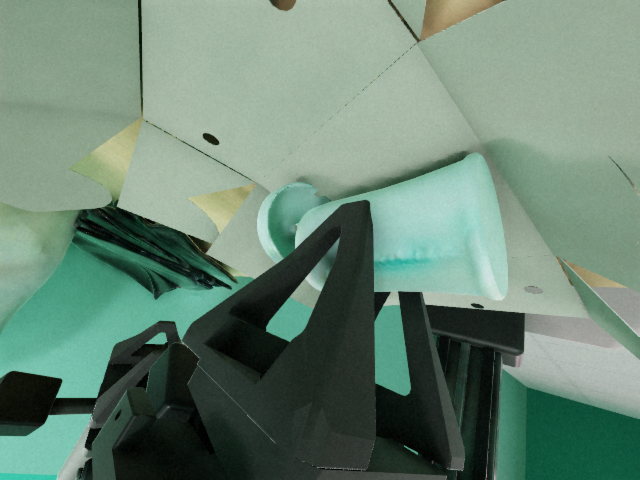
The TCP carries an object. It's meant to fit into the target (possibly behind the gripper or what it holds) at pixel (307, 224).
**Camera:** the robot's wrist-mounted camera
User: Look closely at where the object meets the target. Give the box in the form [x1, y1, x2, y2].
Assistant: [250, 40, 630, 420]
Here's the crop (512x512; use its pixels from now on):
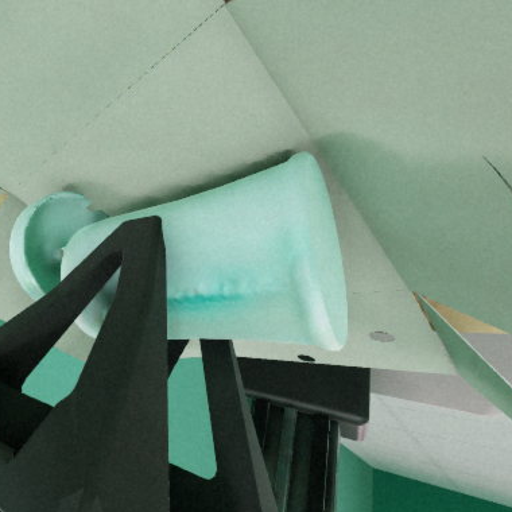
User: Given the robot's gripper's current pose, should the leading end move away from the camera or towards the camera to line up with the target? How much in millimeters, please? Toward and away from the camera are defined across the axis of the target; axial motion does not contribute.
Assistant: 2.0 mm towards
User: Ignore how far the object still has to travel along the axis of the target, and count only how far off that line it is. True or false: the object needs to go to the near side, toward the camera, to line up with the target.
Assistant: True
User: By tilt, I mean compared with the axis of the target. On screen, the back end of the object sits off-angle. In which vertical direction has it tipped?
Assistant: Down
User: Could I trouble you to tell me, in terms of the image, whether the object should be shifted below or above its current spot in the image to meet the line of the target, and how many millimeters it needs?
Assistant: Above, 15.8 mm
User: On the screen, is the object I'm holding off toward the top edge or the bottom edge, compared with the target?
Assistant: bottom
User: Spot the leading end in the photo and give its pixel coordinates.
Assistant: (103, 281)
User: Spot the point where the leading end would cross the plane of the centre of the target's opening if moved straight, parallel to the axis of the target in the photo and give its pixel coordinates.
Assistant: (90, 283)
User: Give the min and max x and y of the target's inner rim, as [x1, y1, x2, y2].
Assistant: [25, 194, 120, 305]
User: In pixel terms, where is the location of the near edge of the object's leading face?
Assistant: (62, 294)
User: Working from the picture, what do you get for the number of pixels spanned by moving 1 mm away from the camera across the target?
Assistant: 1.9
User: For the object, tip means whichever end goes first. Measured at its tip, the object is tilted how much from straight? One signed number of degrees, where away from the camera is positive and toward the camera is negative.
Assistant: -11°
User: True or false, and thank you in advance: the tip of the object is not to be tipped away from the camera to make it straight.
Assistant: False
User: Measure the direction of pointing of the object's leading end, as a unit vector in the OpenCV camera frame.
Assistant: [-0.73, 0.13, 0.67]
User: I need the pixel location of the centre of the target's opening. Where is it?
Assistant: (77, 248)
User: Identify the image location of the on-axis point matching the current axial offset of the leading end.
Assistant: (90, 244)
